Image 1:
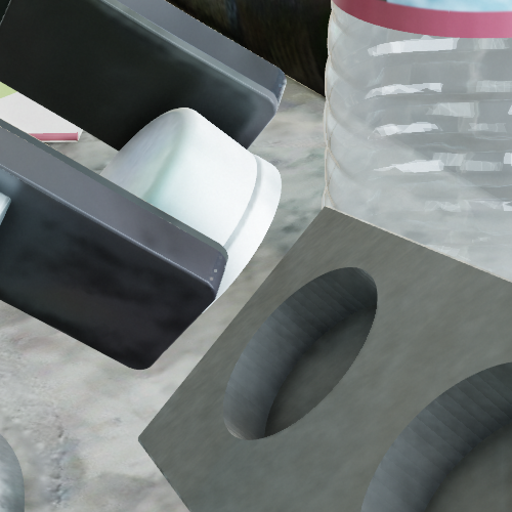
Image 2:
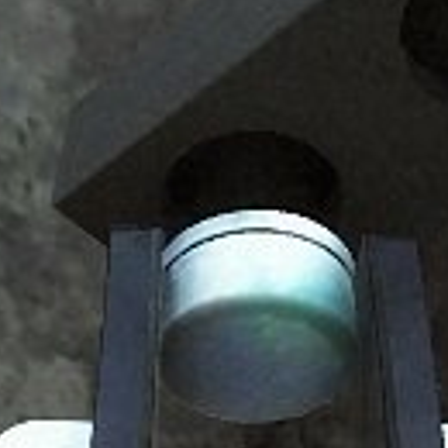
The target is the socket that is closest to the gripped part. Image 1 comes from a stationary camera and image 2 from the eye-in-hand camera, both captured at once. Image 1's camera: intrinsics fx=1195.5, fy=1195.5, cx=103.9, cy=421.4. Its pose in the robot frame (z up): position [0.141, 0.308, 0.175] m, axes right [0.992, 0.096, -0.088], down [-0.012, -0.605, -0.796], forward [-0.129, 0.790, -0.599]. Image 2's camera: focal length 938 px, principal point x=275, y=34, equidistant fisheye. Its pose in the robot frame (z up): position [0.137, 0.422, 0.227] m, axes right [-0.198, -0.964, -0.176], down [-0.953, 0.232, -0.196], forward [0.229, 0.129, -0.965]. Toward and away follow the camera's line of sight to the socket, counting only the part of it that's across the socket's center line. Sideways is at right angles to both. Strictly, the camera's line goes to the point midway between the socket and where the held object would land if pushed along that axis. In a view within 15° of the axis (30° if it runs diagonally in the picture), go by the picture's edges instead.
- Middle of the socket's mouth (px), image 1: x=296, y=352
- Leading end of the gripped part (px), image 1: x=204, y=252
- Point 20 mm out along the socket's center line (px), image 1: x=195, y=269
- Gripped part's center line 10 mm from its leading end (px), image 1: x=148, y=207
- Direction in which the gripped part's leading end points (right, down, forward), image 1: [0.76, 0.53, 0.38]
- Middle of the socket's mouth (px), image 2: x=252, y=204
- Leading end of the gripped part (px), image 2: x=255, y=285
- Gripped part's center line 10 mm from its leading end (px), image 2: x=258, y=337
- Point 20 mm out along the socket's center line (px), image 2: x=256, y=293
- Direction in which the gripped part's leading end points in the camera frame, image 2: [-0.06, -0.51, 0.86]
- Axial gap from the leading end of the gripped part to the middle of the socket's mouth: 21 mm
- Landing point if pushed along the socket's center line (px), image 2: x=250, y=189
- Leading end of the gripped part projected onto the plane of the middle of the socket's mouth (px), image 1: x=312, y=342

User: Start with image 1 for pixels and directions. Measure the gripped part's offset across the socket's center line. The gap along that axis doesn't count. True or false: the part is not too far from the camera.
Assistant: True

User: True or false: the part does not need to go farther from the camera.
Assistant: False

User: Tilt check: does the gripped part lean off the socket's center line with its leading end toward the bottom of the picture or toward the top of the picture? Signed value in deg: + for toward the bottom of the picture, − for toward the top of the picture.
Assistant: -1

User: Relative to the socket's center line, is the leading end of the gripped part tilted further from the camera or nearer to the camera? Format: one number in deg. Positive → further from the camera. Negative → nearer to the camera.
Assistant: 0

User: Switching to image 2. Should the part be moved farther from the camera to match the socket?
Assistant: Yes
